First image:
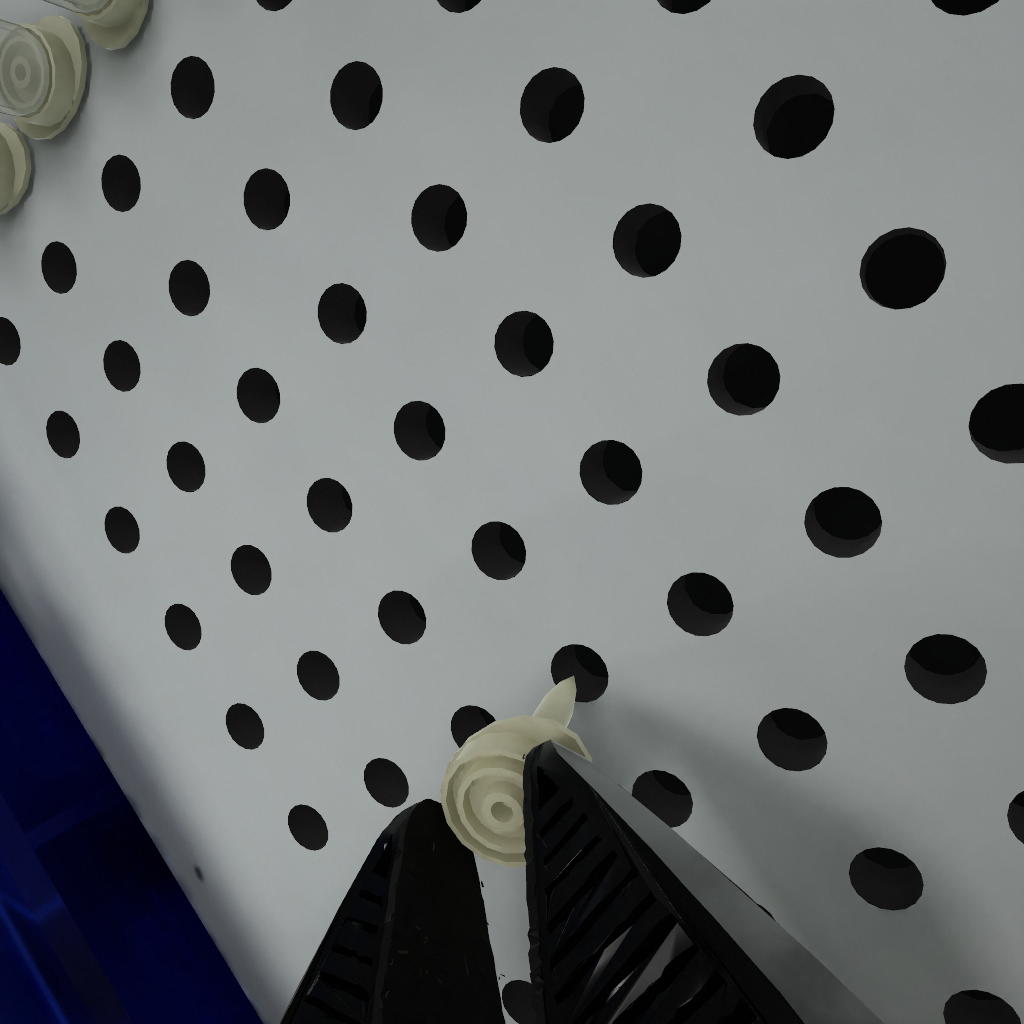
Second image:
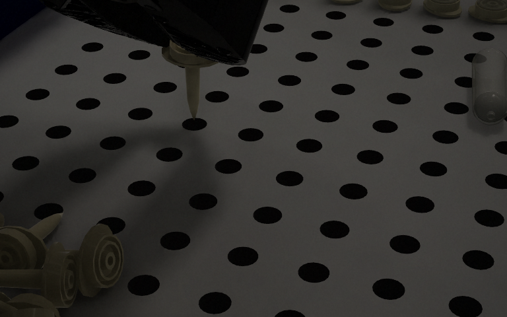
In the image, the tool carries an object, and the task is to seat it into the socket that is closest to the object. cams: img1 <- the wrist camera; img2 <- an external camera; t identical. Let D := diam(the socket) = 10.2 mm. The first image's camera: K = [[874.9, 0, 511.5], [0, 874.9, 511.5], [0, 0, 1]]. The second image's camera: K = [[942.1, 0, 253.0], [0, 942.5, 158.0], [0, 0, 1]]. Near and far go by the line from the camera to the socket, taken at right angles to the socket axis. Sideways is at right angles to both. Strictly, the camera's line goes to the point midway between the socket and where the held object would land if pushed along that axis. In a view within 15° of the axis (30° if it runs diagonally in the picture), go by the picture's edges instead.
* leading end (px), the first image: [574, 675]
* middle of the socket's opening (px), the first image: [579, 673]
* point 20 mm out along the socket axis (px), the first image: [530, 723]
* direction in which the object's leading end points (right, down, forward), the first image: [0.30, -0.27, 0.92]
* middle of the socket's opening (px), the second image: [194, 124]
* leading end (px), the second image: [194, 120]
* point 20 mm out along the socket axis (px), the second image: [192, 80]
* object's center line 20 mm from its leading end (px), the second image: [192, 80]
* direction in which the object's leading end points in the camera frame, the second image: [-0.02, 0.76, 0.65]
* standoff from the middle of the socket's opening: 1 mm
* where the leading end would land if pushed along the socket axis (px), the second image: [194, 123]
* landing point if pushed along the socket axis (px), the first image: [577, 672]
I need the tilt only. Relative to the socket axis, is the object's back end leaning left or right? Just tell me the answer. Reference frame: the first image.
right
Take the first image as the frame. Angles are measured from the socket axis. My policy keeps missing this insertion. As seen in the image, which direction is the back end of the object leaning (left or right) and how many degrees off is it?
Right, 7.9 degrees
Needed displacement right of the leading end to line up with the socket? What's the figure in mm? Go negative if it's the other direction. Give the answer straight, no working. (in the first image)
0
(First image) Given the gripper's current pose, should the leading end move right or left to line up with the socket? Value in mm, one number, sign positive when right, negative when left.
0
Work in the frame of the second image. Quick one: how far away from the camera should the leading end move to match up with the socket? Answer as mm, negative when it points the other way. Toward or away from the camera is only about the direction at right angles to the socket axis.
0
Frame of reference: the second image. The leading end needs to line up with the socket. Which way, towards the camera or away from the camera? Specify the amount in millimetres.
0 mm
